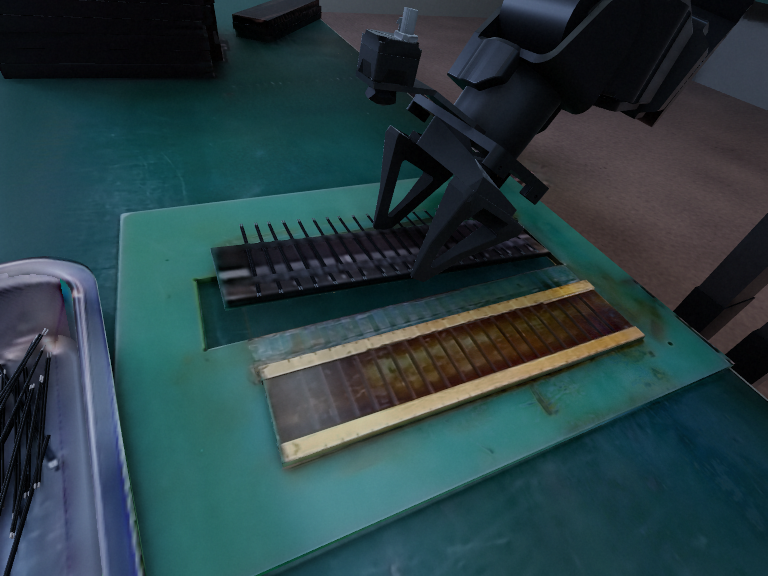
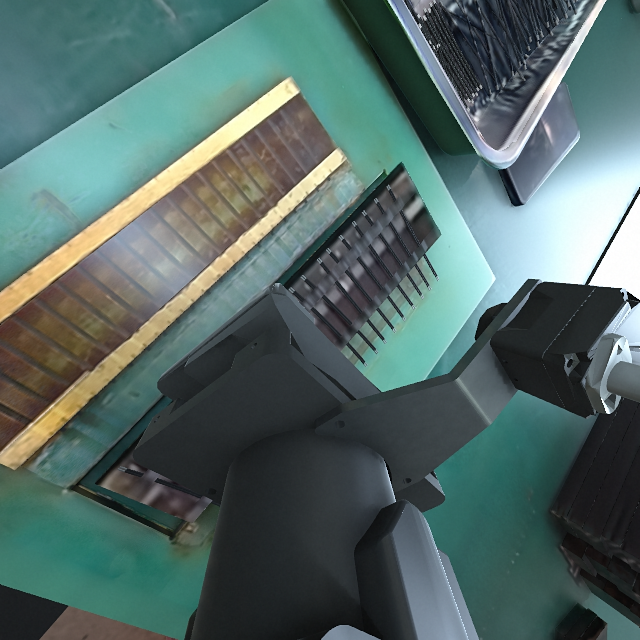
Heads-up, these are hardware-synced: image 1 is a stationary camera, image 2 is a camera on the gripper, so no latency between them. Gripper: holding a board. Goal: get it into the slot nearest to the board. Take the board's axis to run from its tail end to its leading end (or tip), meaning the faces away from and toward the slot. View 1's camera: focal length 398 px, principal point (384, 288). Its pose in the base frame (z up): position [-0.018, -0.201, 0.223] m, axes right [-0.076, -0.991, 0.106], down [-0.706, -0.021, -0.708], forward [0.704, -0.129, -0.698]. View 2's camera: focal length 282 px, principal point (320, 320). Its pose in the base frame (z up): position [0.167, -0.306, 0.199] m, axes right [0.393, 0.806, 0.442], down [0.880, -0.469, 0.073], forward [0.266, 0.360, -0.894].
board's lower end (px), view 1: (400, 253)
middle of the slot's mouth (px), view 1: (396, 270)
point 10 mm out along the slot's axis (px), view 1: (397, 261)
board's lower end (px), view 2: (299, 334)
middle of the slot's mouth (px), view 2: (291, 331)
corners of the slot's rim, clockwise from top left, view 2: (383, 170), (424, 235), (172, 538), (70, 489)
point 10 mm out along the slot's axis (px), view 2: (296, 333)
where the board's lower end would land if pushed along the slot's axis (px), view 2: (290, 331)
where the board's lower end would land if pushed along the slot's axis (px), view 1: (397, 271)
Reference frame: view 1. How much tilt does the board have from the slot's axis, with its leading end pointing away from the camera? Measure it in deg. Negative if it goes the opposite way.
-7
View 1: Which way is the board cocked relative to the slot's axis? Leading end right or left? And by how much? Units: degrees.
left, 2°
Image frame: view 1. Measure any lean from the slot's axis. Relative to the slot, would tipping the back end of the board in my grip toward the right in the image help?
No
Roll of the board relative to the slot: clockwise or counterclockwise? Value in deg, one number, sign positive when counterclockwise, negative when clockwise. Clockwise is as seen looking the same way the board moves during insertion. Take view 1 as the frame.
2
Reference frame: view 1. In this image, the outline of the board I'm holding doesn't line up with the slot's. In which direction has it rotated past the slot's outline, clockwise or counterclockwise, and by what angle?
Counterclockwise, 2°.
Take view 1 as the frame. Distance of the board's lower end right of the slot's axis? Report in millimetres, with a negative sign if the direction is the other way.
0.7
